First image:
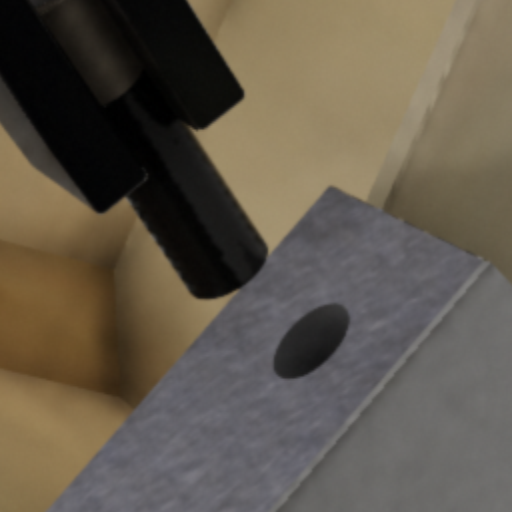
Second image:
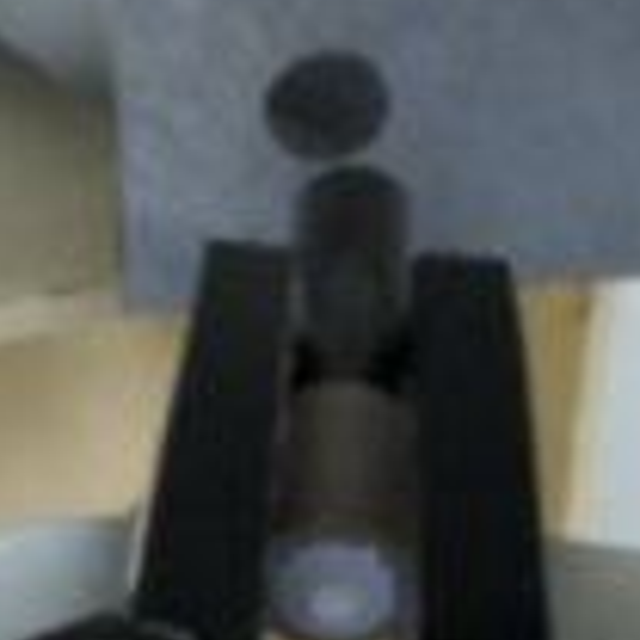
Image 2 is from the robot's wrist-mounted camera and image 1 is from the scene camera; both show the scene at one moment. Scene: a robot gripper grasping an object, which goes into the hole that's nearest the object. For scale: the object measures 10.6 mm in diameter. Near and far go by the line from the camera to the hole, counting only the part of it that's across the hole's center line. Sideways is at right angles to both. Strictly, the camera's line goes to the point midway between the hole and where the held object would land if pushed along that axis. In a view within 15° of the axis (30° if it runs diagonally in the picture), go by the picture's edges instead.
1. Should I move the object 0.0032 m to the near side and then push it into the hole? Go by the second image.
Not yet. Tilt the object's back end 9° right and 5° to the far side, pivoting on its leading end. Then make that move, and push it straight in.
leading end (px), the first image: (229, 269)
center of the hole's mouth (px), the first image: (311, 341)
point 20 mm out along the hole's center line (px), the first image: (204, 235)
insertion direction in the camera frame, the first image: [0.57, 0.61, 0.55]
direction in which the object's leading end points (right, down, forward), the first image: [0.43, 0.72, 0.55]
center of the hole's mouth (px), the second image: (327, 107)
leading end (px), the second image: (351, 219)
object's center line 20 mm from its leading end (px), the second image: (345, 362)
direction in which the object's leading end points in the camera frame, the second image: [0.02, -0.39, 0.92]
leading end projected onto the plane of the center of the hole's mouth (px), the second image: (330, 138)
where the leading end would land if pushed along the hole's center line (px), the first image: (296, 336)
